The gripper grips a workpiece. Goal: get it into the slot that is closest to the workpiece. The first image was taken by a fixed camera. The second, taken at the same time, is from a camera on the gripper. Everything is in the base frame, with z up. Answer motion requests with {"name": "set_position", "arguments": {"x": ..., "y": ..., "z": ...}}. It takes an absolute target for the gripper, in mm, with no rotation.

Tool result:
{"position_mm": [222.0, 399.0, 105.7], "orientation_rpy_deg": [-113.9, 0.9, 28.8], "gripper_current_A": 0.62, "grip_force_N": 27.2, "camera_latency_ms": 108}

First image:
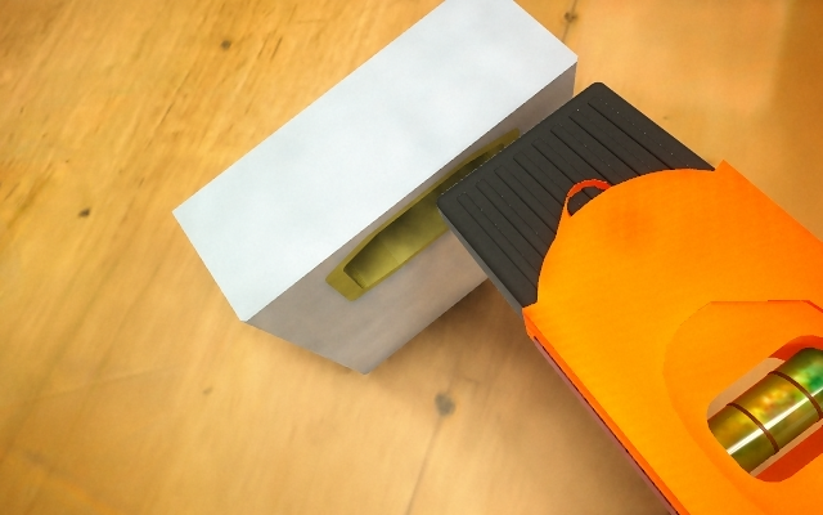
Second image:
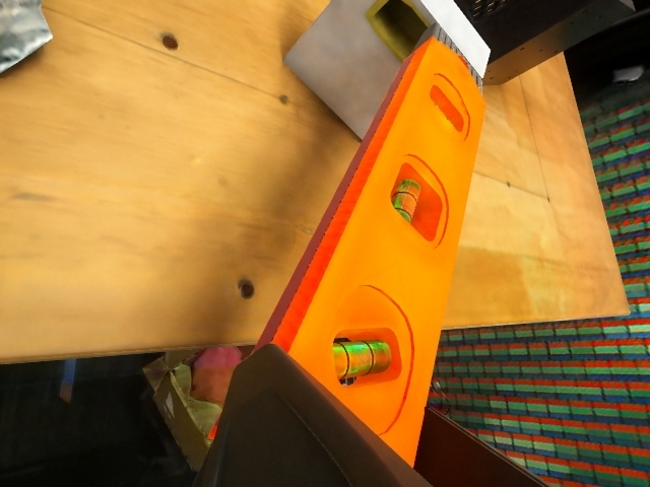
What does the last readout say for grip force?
27.2 N
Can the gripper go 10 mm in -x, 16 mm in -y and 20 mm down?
{"name": "set_position", "arguments": {"x": 212.0, "y": 383.0, "z": 85.7}}
